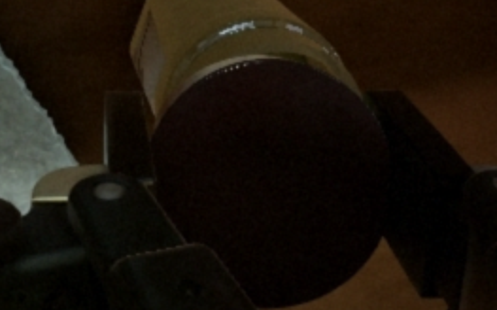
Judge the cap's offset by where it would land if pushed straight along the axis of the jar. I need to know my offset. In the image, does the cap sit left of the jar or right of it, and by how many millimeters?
Left of it, 7 mm
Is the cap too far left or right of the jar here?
left
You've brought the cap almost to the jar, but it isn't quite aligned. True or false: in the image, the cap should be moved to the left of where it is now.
False
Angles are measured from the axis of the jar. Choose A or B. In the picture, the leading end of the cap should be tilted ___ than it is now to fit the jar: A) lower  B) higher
B
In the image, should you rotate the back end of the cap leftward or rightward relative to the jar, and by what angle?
Rightward, 4°
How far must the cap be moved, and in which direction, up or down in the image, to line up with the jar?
2 mm up
